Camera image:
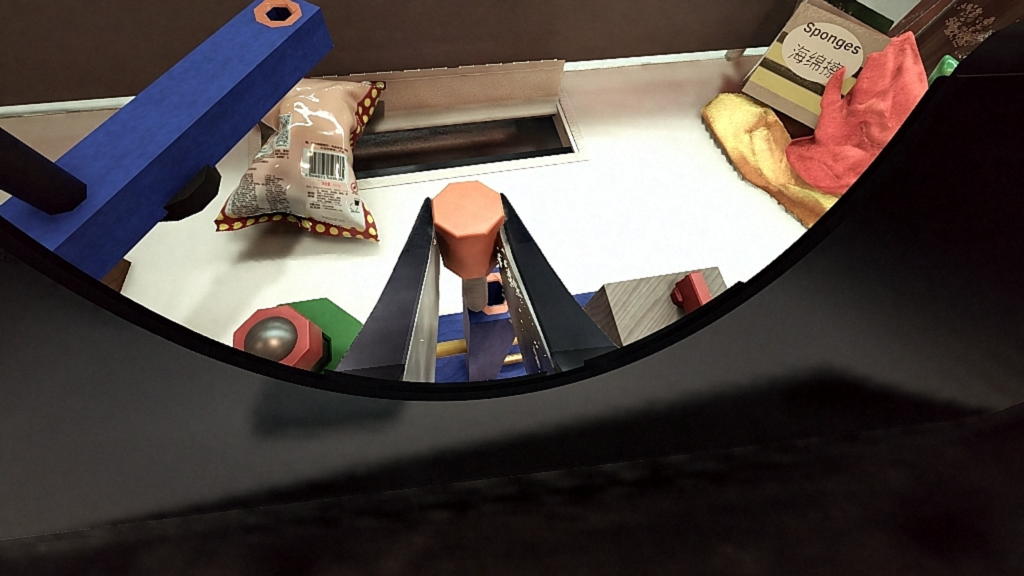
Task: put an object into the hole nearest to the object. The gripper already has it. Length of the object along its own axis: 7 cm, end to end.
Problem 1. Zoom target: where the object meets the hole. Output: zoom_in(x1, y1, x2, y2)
zoom_in(430, 260, 530, 360)
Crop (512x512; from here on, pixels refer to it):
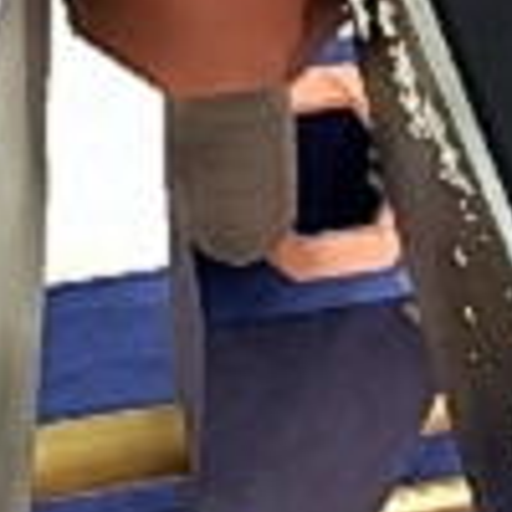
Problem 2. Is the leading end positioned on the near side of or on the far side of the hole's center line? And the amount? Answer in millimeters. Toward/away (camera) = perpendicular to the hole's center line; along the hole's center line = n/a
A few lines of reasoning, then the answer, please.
Leading end at [240, 231], hole at [324, 169]
Gap along the axis ≈ 0.7 mm
Pushed straight in, it lands at [240, 233]
Its miss has a component of 73.7 px to the near side
Scale that way ≈ 10.48 px/mm
Offset = 73.7 / 10.48 = 7.0 mm
Final answer: near side, 7.0 mm
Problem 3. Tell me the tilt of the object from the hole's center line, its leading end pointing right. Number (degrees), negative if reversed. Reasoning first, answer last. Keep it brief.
Leading end at [240, 231]
30 mm back along its center line: [224, 69]
If it were straight, that would be at [249, 95]
The difference has a component of 28.4 px left
At about 13.59 px/mm, that's 28.4 / 13.59 = 2.1 mm
Its top leans asin(2.1 / 30) = 4° that way, so its leading end points right
Final answer: 4
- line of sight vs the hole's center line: 22°
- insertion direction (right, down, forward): [-0.11, 0.37, 0.92]
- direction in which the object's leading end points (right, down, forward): [-0.05, 0.44, 0.90]
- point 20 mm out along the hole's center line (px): [339, 79]
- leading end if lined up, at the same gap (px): [324, 166]
